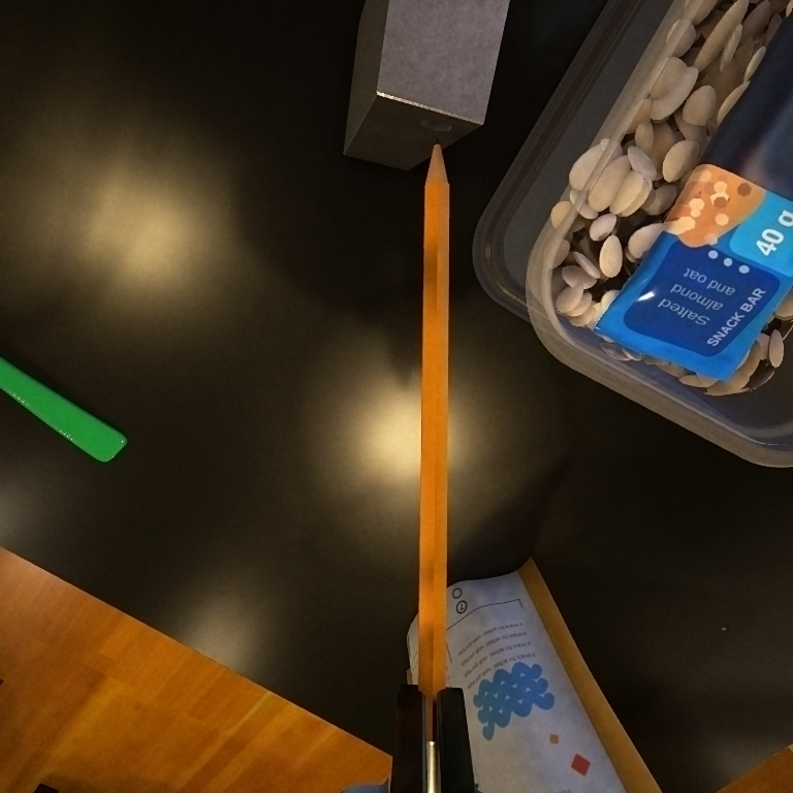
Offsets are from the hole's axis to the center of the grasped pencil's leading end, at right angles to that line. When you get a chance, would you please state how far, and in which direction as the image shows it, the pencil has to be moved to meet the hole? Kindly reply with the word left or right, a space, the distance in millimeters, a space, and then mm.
left 1.0 mm

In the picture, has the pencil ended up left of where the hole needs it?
No

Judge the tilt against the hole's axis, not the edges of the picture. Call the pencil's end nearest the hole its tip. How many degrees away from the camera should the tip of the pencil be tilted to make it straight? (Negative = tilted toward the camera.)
-24°

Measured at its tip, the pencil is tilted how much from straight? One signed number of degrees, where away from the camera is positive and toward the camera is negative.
+24°

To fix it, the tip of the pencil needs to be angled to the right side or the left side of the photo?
It needs to be angled to the right side.
